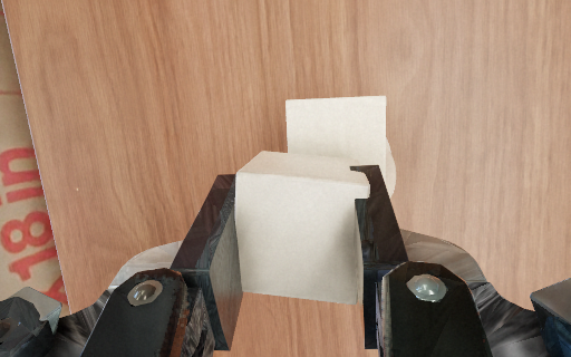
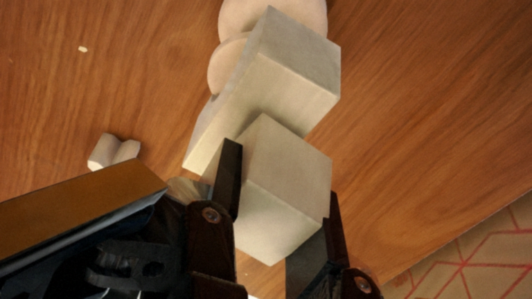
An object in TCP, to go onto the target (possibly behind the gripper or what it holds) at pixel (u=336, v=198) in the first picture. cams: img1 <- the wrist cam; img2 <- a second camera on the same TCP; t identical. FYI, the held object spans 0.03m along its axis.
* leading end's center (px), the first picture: (306, 201)
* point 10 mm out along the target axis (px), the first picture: (336, 207)
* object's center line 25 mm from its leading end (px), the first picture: (300, 231)
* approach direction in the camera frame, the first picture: [0.14, -0.20, 0.97]
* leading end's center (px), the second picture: (272, 158)
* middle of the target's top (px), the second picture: (252, 136)
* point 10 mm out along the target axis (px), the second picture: (247, 157)
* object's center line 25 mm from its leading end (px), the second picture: (260, 216)
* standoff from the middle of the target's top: 4.6 mm
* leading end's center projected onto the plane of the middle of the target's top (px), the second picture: (274, 148)
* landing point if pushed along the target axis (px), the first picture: (307, 197)
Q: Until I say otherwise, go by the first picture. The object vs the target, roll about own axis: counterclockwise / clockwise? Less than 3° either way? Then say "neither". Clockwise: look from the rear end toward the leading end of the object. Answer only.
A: clockwise
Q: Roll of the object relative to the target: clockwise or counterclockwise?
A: clockwise
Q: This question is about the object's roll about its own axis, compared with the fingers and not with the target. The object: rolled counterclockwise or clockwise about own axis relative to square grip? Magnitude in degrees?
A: clockwise, 8.3°
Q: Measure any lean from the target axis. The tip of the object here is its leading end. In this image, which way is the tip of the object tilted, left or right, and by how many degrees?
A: Left, 2.0 degrees
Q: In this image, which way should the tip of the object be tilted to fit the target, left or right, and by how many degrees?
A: Right, 2.0 degrees
